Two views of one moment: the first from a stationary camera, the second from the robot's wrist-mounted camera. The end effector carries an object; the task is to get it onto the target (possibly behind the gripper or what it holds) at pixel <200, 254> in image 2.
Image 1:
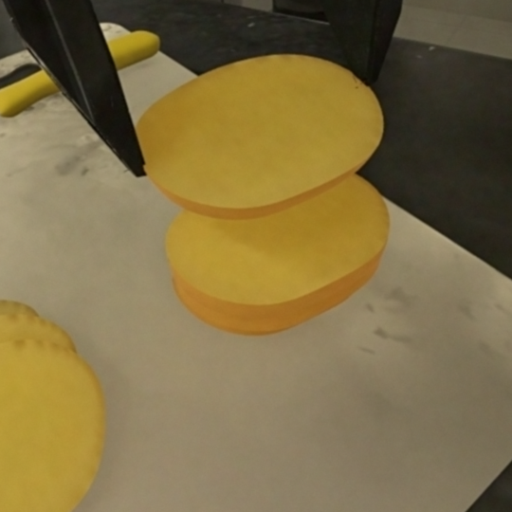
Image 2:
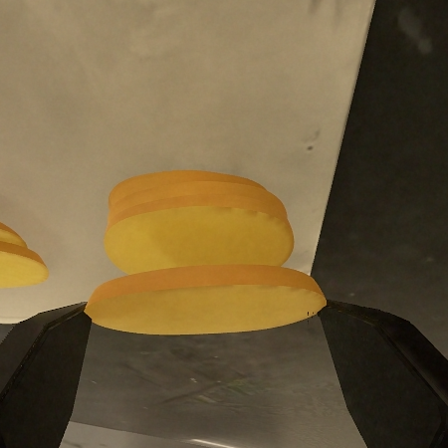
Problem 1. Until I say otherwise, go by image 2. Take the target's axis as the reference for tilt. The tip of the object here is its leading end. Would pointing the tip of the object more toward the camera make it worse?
Yes

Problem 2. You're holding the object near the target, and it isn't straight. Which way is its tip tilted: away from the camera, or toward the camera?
toward

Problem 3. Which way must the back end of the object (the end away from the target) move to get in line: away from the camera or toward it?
Toward it

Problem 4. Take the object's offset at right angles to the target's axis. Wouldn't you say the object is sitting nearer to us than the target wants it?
Yes

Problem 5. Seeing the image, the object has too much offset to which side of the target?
The right
